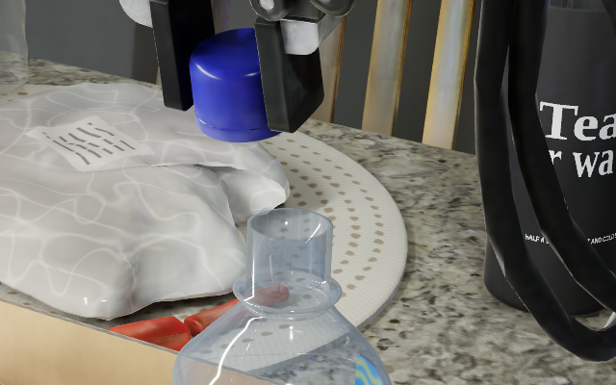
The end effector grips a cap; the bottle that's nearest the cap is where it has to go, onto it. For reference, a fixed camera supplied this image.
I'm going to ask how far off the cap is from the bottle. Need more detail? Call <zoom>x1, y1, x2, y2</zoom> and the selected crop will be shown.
<zoom>100, 0, 450, 350</zoom>
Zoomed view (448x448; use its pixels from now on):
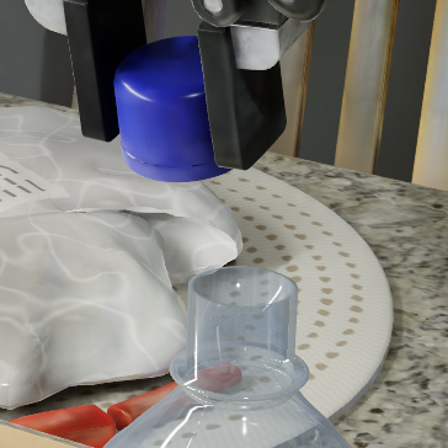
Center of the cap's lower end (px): (189, 148)
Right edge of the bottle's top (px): (298, 289)
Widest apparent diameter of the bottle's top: 109 px
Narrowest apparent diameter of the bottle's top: 42 px
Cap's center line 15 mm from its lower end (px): (182, 90)
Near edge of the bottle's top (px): (242, 308)
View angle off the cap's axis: 60 deg
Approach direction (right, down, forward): [-0.04, 0.93, 0.37]
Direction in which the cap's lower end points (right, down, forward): [0.10, 0.84, 0.53]
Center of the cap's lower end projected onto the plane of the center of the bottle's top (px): (185, 279)

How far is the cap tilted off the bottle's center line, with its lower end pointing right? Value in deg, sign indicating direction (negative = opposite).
8

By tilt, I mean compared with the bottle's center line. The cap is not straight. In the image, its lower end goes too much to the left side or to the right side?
right

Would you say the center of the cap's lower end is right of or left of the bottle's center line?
Left

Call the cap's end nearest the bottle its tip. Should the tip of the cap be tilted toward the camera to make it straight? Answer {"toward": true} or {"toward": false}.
{"toward": true}

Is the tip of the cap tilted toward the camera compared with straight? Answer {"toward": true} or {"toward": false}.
{"toward": false}

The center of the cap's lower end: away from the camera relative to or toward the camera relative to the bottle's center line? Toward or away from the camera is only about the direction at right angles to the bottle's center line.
Away

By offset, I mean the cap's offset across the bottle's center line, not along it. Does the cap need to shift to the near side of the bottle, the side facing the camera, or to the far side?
near
